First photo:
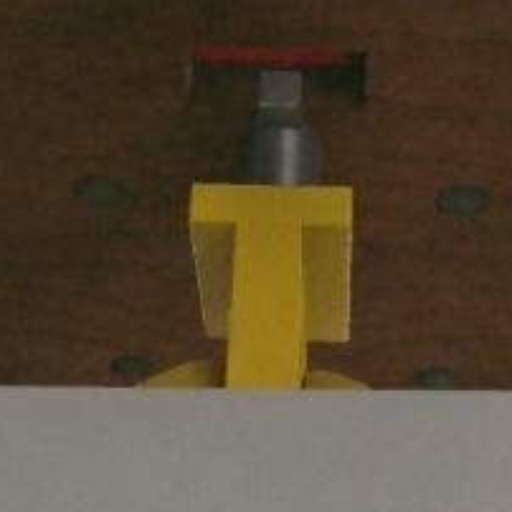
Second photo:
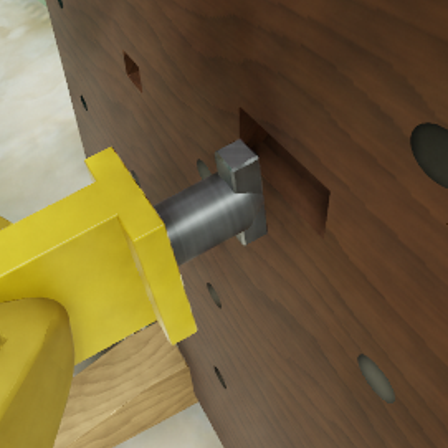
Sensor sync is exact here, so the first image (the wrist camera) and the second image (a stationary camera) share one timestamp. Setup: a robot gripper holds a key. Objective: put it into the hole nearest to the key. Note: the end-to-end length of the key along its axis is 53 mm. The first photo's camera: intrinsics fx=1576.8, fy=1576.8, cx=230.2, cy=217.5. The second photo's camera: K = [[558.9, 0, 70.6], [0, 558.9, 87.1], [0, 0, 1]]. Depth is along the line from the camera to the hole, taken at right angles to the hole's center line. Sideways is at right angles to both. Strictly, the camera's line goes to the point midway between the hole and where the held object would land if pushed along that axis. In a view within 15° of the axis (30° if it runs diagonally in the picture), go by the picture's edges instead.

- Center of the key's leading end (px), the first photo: [281, 115]
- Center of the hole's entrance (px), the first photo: [275, 78]
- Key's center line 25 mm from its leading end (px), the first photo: [270, 347]
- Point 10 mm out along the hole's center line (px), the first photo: [270, 159]
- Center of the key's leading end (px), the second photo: [255, 187]
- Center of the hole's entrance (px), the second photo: [279, 168]
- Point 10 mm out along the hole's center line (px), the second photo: [213, 198]
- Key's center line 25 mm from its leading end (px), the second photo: [84, 278]
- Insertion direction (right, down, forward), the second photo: [0.92, -0.36, 0.17]
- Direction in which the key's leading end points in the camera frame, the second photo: [0.89, -0.44, 0.11]
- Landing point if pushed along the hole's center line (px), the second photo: [283, 174]
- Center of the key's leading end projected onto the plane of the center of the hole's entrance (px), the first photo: [283, 81]
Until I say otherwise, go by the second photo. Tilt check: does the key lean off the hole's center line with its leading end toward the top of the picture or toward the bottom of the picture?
Up
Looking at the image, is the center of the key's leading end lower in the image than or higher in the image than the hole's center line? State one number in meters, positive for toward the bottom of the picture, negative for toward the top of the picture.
+0.0009
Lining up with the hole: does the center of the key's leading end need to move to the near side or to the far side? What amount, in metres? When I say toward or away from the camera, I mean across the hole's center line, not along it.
Far side, 0.0001 m
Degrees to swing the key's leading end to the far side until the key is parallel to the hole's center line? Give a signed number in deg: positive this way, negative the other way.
+4.3
